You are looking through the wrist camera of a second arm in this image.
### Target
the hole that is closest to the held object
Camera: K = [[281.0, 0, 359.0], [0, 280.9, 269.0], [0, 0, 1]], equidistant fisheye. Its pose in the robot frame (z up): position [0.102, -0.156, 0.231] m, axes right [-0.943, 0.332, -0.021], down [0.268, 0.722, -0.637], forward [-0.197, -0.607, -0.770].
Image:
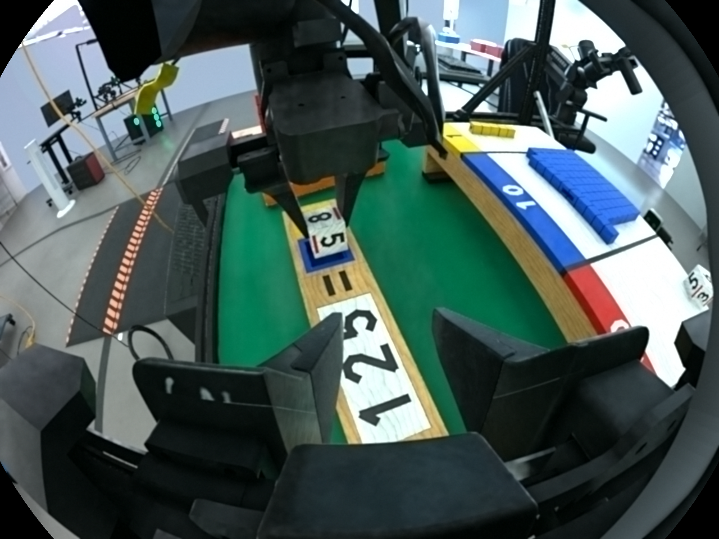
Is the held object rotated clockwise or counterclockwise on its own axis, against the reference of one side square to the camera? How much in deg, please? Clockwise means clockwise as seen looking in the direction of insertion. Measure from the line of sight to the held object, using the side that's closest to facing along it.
Counterclockwise, 7°

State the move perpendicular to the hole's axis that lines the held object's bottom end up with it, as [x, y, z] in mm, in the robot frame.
[4.1, 3.6, 0.0]

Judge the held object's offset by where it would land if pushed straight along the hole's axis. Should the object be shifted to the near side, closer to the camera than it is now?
Yes

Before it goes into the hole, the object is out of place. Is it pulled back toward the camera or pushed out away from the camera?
Pushed out

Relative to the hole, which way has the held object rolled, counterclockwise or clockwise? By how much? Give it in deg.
Clockwise, 1°

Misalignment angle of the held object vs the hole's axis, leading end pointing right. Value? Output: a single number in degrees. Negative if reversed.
2

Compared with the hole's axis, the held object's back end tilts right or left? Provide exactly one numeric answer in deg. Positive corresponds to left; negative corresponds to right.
2

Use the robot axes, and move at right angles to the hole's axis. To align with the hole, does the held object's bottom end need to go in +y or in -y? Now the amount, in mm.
+y, 3.6 mm

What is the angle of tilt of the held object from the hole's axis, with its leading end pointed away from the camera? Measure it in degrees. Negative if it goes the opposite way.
-5

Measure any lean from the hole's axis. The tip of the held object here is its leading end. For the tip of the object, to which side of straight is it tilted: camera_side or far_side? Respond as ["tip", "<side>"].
["tip", "camera_side"]

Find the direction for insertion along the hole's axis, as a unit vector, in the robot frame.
[0.00, 0.00, -1.00]

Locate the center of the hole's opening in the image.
(324,249)

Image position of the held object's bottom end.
(327,243)

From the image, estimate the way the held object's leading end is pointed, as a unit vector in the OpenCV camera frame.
[0.07, 0.70, 0.71]

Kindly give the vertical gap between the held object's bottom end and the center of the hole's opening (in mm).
2.6 mm

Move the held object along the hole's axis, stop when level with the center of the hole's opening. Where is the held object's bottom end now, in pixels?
(328,245)

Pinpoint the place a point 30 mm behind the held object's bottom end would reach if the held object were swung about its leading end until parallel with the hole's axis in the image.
(324,218)
